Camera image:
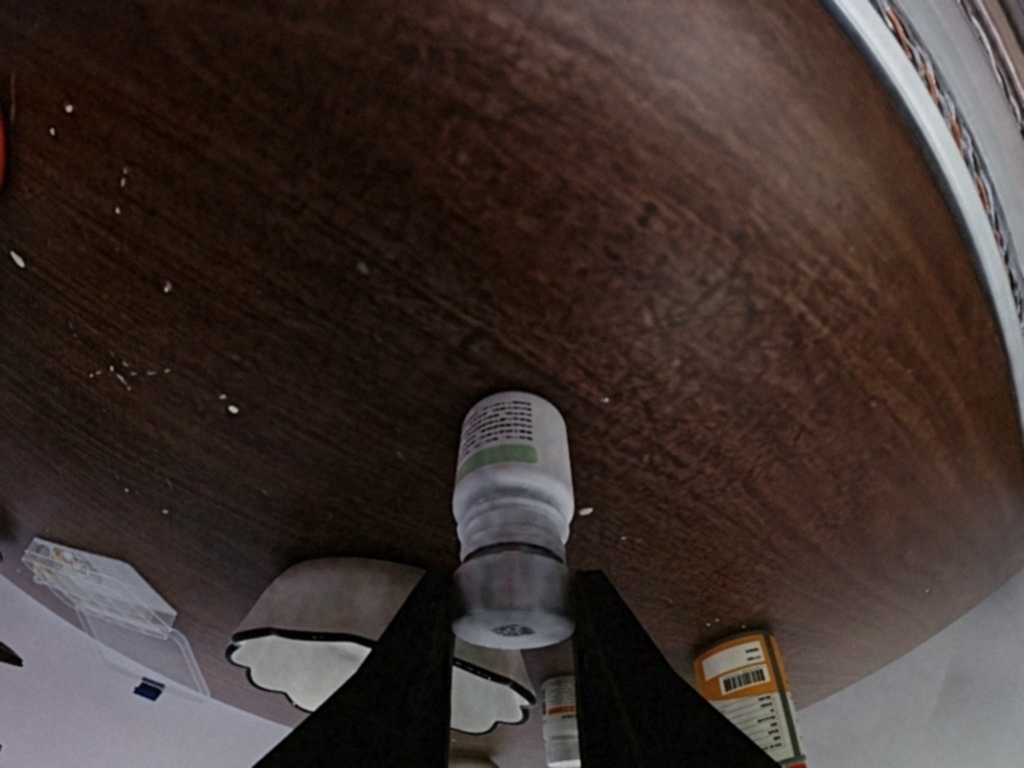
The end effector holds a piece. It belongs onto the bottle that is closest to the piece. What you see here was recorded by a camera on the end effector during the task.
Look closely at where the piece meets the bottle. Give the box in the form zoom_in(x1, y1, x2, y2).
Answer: zoom_in(400, 490, 590, 680)
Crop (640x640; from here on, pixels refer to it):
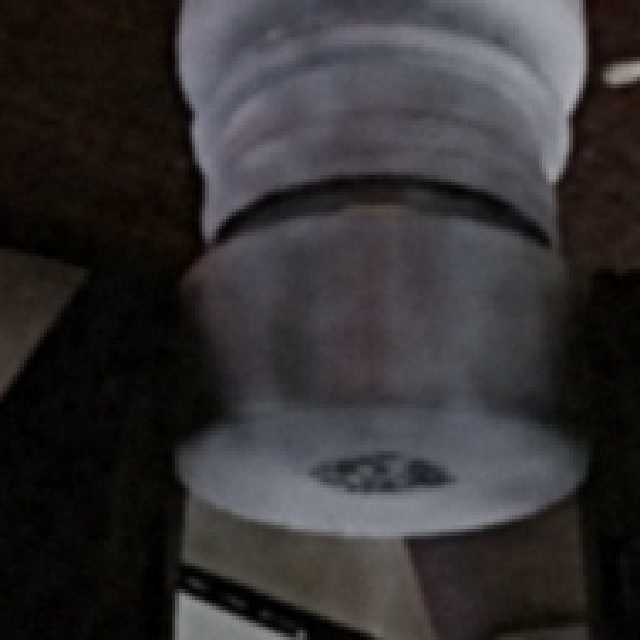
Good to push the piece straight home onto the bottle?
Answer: Not yet. Swing the piece's rear end 4.9 degrees towards the camera, pivoting on its leading end. Then slide it straight on.
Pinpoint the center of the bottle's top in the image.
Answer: [379, 281]
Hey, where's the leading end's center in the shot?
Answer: [382, 305]
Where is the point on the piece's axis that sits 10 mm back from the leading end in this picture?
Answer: [381, 449]
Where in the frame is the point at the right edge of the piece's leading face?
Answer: [585, 302]
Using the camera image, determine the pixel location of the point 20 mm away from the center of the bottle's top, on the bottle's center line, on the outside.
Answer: [377, 566]
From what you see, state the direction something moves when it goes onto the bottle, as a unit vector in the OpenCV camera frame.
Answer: [0.01, -0.59, 0.81]
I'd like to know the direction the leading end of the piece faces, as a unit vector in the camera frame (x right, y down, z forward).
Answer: [0.00, -0.65, 0.76]
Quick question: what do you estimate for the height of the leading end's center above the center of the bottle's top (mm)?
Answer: 2.0
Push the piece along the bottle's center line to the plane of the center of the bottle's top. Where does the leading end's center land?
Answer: [382, 278]
